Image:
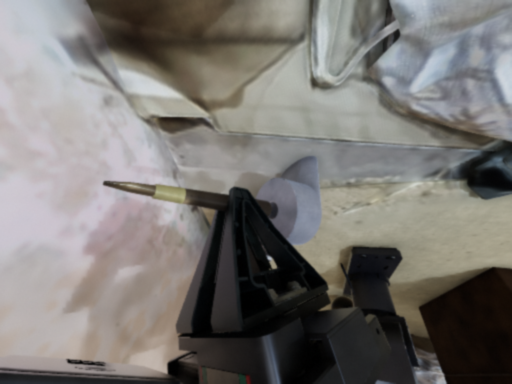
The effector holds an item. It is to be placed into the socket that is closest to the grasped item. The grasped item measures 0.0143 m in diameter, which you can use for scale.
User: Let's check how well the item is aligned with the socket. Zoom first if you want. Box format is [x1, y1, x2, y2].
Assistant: [210, 150, 310, 250]
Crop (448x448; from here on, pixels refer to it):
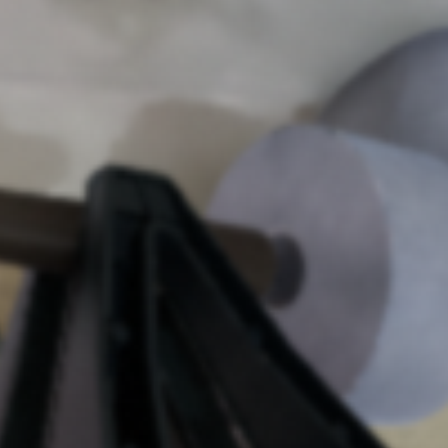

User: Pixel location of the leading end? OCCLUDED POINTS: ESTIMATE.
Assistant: x=253, y=266

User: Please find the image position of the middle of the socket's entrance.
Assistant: x=278, y=271

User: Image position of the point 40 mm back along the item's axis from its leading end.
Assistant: x=73, y=237

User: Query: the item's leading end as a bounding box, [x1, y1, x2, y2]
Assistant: [226, 229, 280, 304]

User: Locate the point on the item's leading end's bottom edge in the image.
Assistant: x=248, y=304

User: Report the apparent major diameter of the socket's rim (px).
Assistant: 76 px

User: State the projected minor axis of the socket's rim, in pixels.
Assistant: 50 px

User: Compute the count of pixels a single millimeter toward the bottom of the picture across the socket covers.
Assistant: 5.0

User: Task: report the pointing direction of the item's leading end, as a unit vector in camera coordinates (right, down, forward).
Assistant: [0.74, 0.17, 0.65]

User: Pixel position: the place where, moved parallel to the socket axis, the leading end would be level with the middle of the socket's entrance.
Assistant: x=296, y=271

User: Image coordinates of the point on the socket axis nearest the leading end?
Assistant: x=235, y=266

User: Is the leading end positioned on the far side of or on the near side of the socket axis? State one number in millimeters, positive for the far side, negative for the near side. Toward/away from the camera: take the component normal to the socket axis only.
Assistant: -5.4

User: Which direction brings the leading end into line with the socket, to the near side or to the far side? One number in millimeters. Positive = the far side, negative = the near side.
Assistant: 5.4

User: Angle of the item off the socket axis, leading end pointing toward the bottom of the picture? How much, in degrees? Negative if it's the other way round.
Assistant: 2

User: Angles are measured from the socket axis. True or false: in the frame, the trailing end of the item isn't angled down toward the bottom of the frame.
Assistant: True

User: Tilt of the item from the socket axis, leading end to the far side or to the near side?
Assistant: Far side

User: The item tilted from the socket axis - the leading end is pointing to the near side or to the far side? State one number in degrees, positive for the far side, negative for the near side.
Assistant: 6
